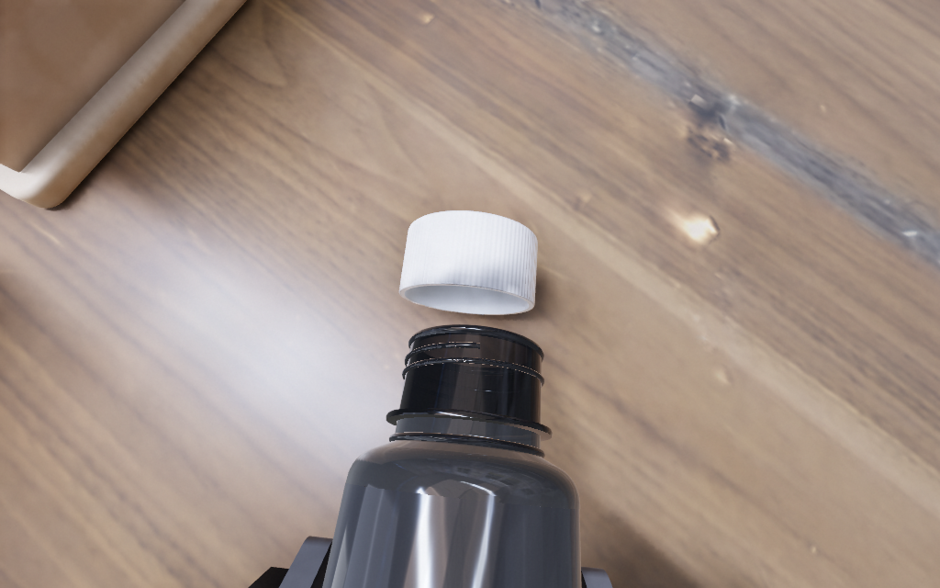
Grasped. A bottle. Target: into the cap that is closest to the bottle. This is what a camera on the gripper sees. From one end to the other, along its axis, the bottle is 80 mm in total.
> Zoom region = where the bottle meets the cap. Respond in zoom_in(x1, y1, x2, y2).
zoom_in(200, 108, 680, 588)
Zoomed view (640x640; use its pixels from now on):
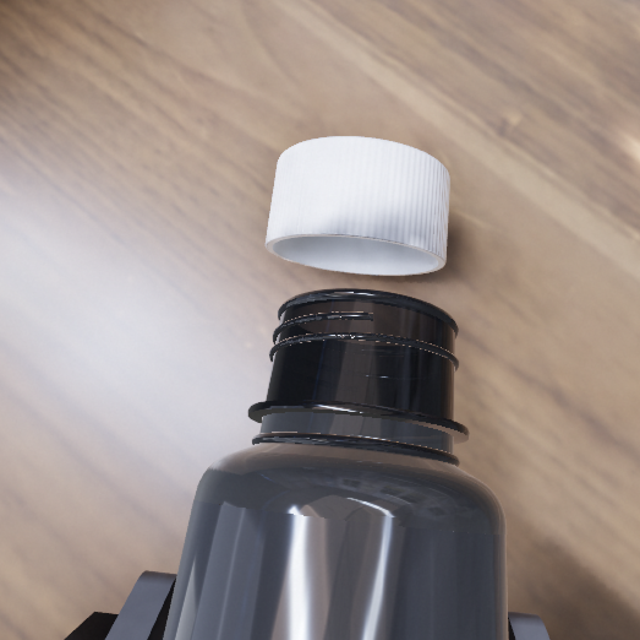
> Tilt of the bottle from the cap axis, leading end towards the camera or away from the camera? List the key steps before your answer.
If it were straight, the bottle would be seen about 85° from end-on
It's seen about 71° from end-on
Its rear end leans 85 - 71 = 14° towards the camera, so its leading end points away from the camera
=> Away
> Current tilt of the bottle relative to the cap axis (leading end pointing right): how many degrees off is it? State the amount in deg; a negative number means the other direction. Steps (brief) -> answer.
Leading end at (367, 320)
30 mm back along its center line: (350, 505)
If it were straight, that would be at (351, 499)
The difference has a component of 1.3 px left
At about 6.18 px/mm, that's 1.3 / 6.18 = 0.2 mm
Its rear end leans asin(0.2 / 30) = 0° that way
=> 0
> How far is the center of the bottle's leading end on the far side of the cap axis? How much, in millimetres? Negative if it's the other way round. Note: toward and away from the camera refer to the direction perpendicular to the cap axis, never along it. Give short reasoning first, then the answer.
Leading end at (367, 320), cap at (355, 257)
Gap along the axis ≈ 13.3 mm
Pushed straight in, it lands at (374, 250)
Its miss has a component of 9.2 px towards the camera
Scale that way ≈ 1.11 px/mm
Offset = 9.2 / 1.11 = 8.3 mm
=> -8.3
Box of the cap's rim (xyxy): [273, 235, 439, 274]
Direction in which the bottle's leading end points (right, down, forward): [0.10, -0.88, 0.46]
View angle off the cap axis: 78°
